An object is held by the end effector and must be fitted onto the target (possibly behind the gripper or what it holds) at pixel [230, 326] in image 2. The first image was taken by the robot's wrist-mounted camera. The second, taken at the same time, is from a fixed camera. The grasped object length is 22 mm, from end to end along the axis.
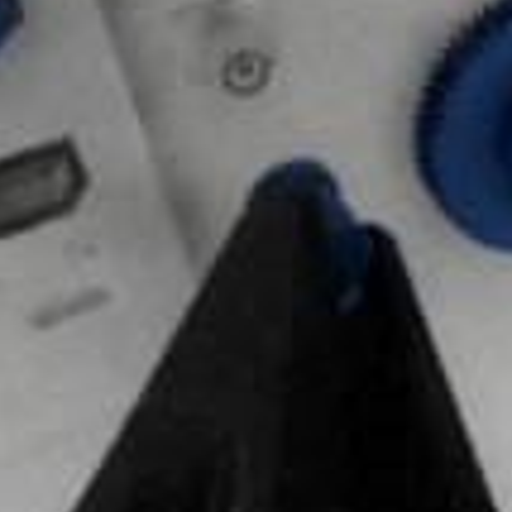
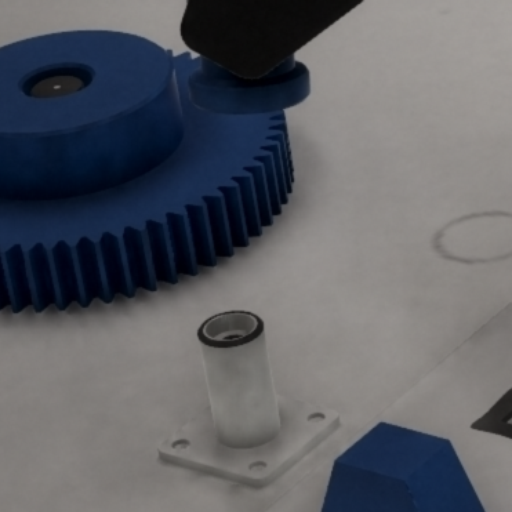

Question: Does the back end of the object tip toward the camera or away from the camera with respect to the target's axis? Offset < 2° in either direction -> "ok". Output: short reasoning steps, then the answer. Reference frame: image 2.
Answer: If it were straight, the object would be seen about 64° from end-on
It's seen about 74° from end-on
Its back end leans 74 - 64 = 10° away from the camera, so its leading end points toward the camera
Answer: away

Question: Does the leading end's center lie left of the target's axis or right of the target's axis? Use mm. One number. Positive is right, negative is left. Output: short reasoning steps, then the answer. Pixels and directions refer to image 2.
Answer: Leading end at (250, 98), target at (230, 326)
Gap along the axis ≈ 29.2 mm
Pushed straight on, it lands at (285, 305)
Its miss has a component of 58.4 px right
Scale that way ≈ 7.97 px/mm
Offset = 58.4 / 7.97 = 7.3 mm
Answer: 7.3

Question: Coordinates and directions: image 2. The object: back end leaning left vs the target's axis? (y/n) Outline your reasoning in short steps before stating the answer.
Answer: Leading end at (250, 98)
10 mm back along its center line: (244, 18)
If it were straight, that would be at (237, 24)
The difference has a component of 8.0 px right
At about 8.32 px/mm, that's 8.0 / 8.32 = 1.0 mm
Its back end leans asin(1.0 / 10) = 6° that way, so its leading end points left
Answer: no

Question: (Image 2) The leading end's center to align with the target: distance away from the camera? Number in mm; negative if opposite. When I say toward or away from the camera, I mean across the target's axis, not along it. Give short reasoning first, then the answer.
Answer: Image 2: leading end at (250, 98), target at (230, 326)
Image 1: leading end at (288, 196), target at (247, 74)
Let g be the gap along the axis, d the offset away from image 2's camera, and s the offset to the right in image 2
s ≈ 7.3 mm
In image 2 it looks 26.9 mm out along the axis: 0.87 g + 0.49 d = 26.9
In image 1 it looks 18.8 mm out along the axis: 0.47 g + 0.8 d + 0.39 s = 18.8
Solving: g = 29.4 mm, d = 2.7 mm
Answer: -2.7
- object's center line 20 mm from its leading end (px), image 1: (344, 287)
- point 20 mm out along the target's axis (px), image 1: (281, 123)
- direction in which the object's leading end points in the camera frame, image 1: [-0.38, -0.50, 0.77]
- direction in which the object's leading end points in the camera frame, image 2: [0.03, 0.93, 0.36]
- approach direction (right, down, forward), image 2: [0.10, 0.85, 0.52]
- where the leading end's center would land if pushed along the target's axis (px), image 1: (239, 115)

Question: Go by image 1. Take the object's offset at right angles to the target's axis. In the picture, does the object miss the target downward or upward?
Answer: It misses downward in the picture.

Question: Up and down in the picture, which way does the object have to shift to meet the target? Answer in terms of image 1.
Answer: Up
